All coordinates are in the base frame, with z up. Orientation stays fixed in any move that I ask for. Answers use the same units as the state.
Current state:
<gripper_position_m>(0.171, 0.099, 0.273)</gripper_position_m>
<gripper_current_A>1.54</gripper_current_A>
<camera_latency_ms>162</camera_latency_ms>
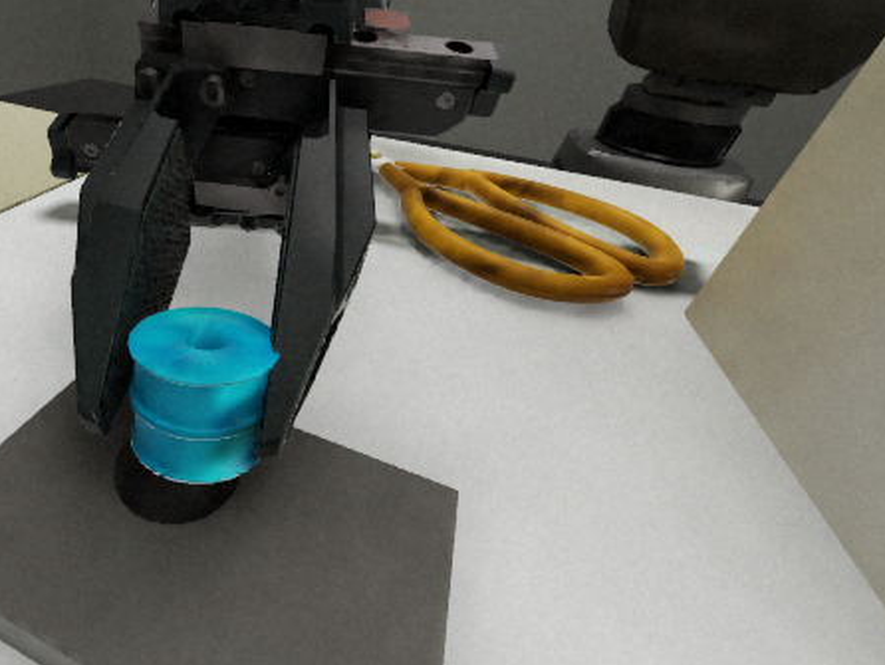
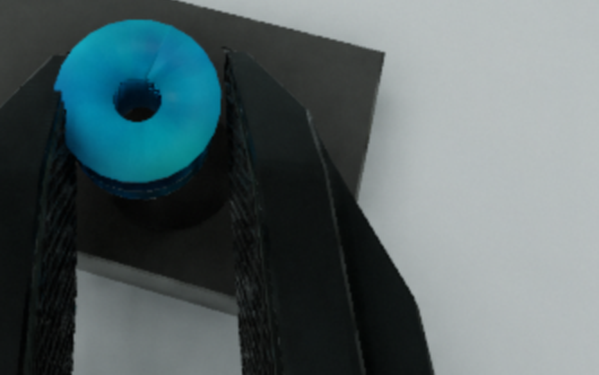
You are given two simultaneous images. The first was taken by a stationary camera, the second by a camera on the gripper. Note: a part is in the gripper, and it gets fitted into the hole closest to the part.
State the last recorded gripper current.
1.54 A
